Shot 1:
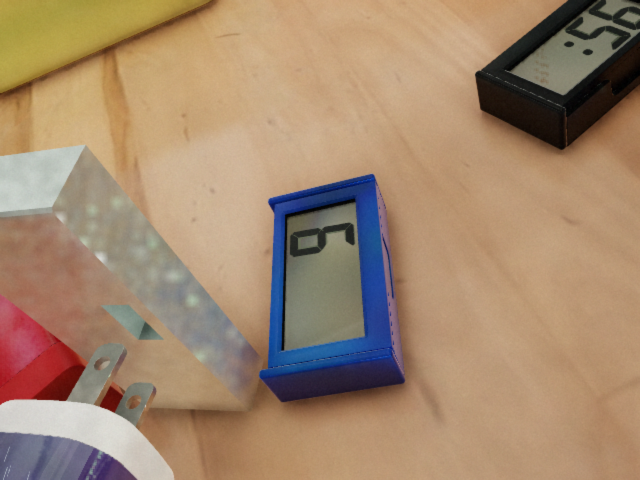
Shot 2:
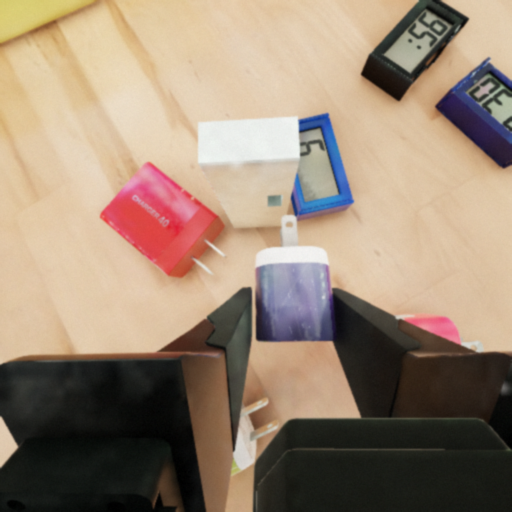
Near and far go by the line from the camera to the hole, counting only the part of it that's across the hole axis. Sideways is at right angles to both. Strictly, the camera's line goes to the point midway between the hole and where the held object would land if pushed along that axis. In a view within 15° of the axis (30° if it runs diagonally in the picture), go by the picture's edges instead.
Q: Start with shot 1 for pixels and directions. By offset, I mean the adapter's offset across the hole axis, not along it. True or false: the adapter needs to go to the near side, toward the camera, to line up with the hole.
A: False
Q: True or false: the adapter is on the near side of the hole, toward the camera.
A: True
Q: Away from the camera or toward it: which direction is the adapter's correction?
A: Away from the camera.
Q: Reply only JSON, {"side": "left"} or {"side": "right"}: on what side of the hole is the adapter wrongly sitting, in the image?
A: {"side": "right"}
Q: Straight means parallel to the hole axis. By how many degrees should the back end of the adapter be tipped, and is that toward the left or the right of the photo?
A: 7°, toward the right.
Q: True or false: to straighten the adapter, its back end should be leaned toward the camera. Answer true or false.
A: false
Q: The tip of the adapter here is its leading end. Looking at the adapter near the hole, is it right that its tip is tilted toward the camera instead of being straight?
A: No
